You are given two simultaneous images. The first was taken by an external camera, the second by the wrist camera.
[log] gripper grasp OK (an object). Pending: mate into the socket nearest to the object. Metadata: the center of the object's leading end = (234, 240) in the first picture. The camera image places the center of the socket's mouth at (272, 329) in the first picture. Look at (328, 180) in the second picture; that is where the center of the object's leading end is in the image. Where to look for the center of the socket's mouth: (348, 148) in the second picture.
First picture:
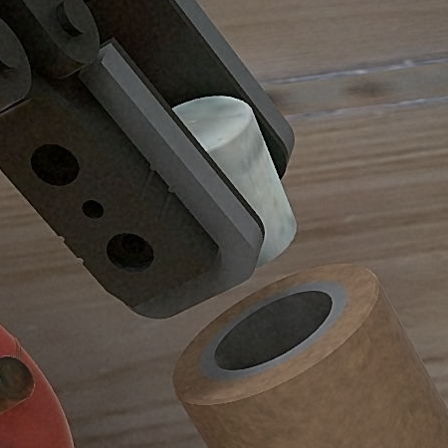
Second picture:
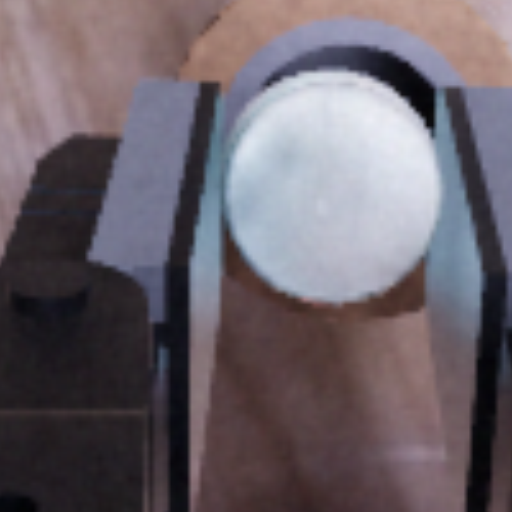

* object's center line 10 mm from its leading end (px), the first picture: (215, 183)
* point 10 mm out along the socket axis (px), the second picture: (339, 180)
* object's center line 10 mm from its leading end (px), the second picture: (331, 187)
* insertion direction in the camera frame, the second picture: [0.15, -0.17, 0.97]
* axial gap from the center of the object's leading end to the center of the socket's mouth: 15 mm
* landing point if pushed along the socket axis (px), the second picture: (344, 131)
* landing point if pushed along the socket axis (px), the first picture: (282, 325)
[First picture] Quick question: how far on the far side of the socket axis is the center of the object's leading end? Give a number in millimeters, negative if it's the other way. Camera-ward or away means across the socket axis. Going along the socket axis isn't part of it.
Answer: 0
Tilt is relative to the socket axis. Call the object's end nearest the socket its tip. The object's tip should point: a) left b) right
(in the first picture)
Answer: b
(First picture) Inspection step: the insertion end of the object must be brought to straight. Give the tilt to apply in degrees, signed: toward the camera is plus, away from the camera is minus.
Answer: 12°
